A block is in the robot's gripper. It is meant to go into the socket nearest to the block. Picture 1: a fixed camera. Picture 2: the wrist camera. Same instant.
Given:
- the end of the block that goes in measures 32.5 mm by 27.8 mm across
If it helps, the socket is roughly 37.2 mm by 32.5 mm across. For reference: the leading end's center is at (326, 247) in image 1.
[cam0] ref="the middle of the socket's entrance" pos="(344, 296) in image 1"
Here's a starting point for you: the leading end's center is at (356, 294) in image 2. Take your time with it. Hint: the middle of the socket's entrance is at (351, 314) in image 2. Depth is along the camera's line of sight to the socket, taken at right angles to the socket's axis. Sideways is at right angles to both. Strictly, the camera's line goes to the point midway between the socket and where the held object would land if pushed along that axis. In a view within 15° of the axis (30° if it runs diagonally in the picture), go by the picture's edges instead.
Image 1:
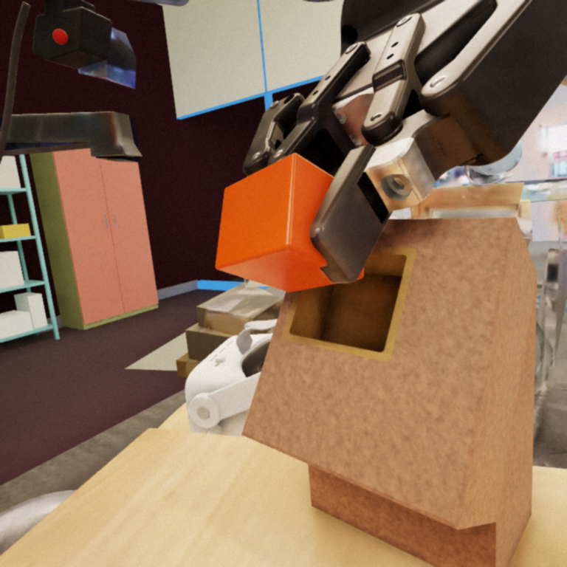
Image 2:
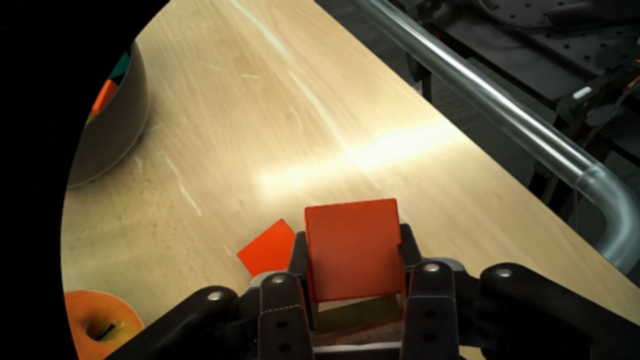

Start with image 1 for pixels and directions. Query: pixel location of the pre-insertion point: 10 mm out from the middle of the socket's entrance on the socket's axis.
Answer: (329, 286)
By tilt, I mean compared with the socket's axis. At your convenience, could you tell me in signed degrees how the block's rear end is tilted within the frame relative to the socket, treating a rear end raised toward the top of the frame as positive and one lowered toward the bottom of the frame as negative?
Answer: -11°
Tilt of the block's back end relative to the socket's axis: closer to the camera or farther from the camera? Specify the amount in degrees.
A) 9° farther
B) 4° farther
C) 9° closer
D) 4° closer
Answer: B
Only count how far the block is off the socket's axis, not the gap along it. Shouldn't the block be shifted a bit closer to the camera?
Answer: Yes
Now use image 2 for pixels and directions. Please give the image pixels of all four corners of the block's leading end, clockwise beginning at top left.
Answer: (311, 295), (392, 286), (409, 293), (313, 303)
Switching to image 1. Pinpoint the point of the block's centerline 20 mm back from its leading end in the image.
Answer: (283, 228)
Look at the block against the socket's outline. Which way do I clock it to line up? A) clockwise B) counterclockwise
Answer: A
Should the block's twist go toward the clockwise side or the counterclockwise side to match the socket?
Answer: clockwise
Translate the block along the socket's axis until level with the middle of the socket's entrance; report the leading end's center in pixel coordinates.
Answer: (341, 259)
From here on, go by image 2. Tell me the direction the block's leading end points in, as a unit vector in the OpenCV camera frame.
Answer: [0.11, 0.98, -0.14]
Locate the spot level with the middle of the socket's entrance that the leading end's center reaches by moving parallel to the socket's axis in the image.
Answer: (364, 321)
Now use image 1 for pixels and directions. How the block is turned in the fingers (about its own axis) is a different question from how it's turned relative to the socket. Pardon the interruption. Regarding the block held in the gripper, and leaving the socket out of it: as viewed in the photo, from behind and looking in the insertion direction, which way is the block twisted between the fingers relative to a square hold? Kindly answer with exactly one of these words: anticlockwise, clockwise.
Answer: anticlockwise
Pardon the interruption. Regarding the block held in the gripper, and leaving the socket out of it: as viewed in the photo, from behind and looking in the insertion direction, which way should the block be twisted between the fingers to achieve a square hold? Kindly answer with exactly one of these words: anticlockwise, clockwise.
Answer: clockwise
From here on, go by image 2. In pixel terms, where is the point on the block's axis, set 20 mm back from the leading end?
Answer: (350, 239)
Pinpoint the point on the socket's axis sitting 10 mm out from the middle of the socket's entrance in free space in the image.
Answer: (344, 290)
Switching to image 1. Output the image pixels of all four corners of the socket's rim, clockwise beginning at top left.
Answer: (313, 251), (407, 254), (383, 353), (288, 334)
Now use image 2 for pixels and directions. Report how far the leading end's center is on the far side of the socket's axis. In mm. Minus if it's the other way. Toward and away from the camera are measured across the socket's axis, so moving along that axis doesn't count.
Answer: -13.9
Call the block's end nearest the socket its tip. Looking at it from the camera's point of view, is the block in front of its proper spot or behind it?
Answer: front
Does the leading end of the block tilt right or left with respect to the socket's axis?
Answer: left
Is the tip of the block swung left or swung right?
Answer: It's swung left.
